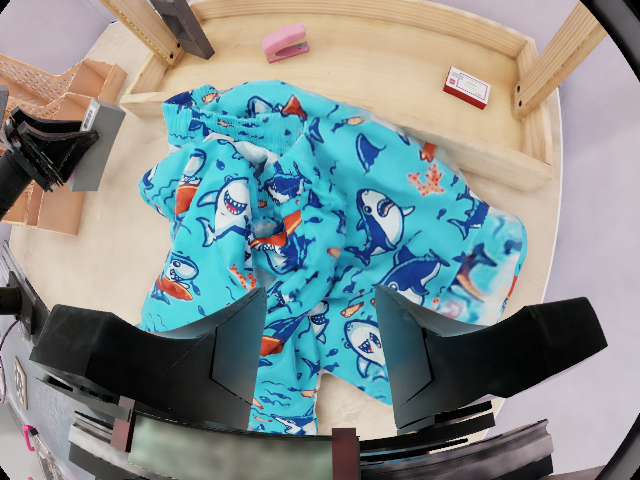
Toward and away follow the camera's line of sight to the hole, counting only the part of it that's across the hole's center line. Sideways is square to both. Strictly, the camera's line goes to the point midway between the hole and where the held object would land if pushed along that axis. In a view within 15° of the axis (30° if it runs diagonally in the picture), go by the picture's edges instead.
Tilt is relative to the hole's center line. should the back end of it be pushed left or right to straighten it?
left
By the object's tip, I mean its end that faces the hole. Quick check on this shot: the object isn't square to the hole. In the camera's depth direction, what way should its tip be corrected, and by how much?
Away from the camera, 9°
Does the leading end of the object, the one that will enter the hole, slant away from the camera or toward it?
toward
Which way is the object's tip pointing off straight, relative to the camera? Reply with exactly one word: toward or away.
toward
